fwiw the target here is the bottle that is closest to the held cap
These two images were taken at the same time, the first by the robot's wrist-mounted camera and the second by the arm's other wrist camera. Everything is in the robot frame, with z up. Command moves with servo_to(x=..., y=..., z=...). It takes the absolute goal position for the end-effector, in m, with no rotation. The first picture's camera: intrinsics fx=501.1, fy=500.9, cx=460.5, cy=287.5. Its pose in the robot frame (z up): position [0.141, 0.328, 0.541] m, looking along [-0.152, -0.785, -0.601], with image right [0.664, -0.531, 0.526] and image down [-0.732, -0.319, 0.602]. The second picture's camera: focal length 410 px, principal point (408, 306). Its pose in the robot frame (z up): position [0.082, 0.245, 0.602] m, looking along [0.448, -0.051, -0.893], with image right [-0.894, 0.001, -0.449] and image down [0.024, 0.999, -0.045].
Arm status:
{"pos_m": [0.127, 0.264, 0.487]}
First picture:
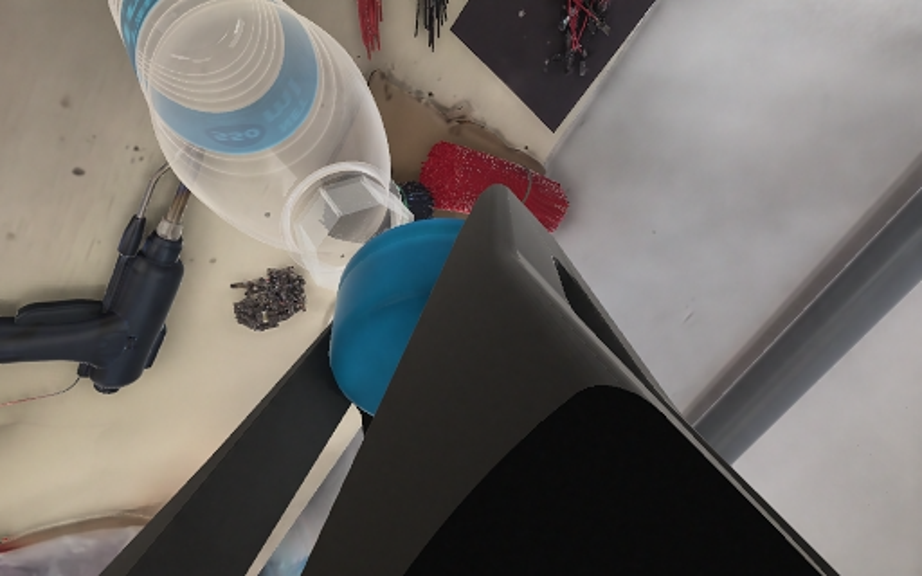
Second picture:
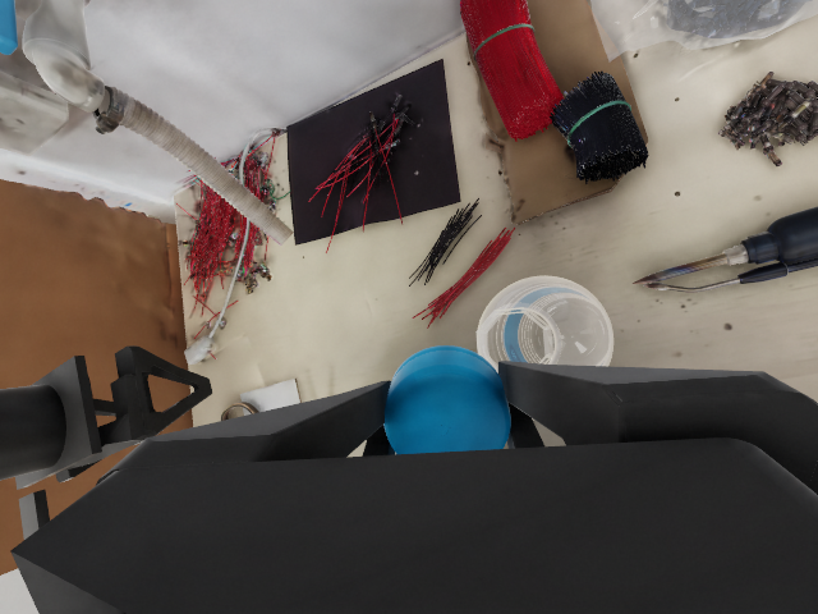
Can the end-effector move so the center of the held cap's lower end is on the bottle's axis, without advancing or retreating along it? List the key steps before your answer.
Now at [0.127, 0.264, 0.487]
Move by [-0.010, -0.014, 0.000]
x: 0.127 - 0.010 = 0.117
y: 0.264 - 0.014 = 0.250
z: 0.487 + 0.000 = 0.487
So: servo_to(x=0.117, y=0.250, z=0.487)

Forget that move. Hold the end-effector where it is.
servo_to(x=0.127, y=0.264, z=0.487)
